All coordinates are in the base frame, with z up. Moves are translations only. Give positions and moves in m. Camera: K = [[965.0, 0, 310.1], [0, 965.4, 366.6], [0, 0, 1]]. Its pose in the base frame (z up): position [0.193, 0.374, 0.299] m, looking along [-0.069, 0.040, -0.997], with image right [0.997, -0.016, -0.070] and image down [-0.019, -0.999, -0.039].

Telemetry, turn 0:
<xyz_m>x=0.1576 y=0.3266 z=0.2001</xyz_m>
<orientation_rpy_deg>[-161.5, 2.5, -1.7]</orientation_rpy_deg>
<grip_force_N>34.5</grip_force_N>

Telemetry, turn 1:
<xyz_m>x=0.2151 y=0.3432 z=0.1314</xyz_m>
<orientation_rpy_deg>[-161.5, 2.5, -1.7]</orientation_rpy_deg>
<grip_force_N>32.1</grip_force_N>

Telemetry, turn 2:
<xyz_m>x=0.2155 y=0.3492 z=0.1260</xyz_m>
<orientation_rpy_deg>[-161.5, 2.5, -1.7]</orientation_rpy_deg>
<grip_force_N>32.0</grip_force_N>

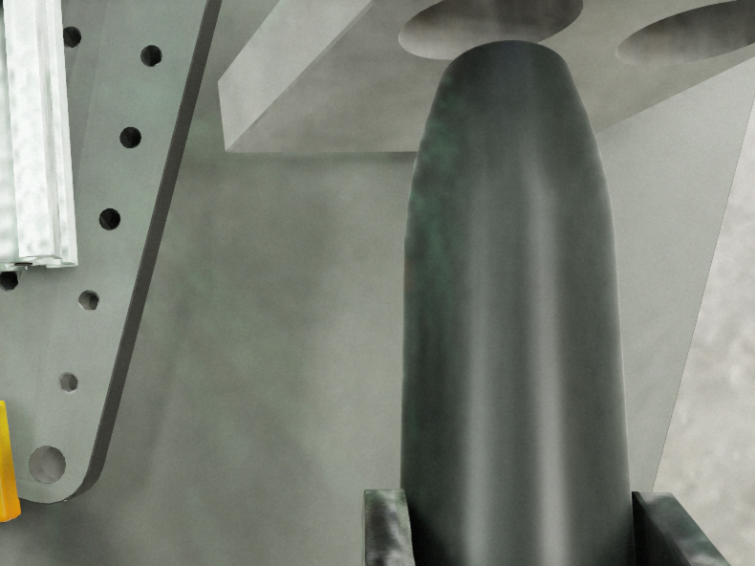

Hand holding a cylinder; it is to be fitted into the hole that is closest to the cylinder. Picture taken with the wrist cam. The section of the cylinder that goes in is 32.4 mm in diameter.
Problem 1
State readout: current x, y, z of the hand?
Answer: x=0.2155 y=0.3492 z=0.1260
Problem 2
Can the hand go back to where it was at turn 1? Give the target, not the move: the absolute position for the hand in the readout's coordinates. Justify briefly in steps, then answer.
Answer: Now at x=0.2155 y=0.3492 z=0.1260
Move by x=-0.0004 y=-0.0060 z=0.0054
x: 0.2155 - 0.0004 = 0.2151
y: 0.3492 - 0.0060 = 0.3432
z: 0.1260 + 0.0054 = 0.1314
Final answer: x=0.2151 y=0.3432 z=0.1314
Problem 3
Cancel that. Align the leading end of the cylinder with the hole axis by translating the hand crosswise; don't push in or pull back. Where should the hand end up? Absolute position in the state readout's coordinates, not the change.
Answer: x=0.2132 y=0.3490 z=0.1307
